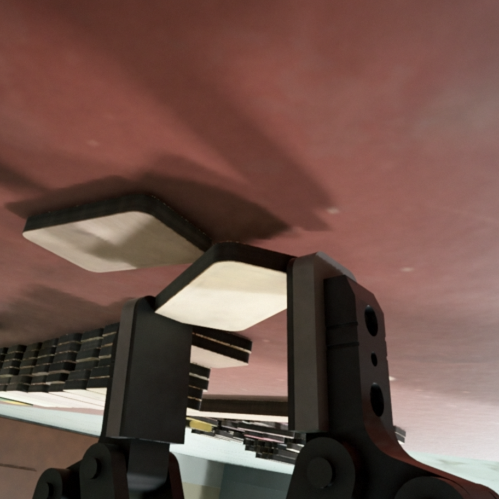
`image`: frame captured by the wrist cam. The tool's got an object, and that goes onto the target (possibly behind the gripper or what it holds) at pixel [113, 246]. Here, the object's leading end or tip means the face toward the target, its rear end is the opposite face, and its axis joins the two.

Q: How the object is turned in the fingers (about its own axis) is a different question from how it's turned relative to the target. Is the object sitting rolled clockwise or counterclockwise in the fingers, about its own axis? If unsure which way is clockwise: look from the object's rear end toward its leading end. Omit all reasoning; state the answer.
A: Counterclockwise

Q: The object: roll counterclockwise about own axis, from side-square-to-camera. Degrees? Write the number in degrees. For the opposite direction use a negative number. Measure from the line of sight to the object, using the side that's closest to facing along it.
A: -25

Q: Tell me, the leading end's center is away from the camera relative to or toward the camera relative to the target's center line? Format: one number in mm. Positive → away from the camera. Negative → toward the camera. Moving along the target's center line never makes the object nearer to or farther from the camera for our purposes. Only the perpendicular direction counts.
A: -5.4

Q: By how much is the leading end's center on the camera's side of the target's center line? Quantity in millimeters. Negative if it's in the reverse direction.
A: 5.4

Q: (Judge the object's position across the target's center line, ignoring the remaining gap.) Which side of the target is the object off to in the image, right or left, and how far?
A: Right, 32.3 mm

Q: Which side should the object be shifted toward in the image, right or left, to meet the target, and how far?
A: Left, 32.3 mm

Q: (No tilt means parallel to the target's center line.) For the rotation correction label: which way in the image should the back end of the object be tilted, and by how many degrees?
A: Left, 7°

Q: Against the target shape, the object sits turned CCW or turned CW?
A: CCW

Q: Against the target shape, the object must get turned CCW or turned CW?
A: CW

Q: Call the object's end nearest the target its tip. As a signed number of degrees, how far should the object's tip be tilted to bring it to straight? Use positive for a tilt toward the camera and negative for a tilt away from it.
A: +3°

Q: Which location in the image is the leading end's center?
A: [231, 284]

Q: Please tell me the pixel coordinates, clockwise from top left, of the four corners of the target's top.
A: [14, 233], [142, 208], [217, 261], [92, 273]

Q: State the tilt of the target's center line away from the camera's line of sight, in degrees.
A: 69°

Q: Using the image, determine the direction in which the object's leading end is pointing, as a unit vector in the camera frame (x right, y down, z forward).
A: [0.05, -0.92, 0.39]

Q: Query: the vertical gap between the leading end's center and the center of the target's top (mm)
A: 5.0 mm

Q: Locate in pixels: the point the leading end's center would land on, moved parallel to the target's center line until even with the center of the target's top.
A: [235, 266]

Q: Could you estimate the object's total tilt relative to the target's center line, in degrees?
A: 8°
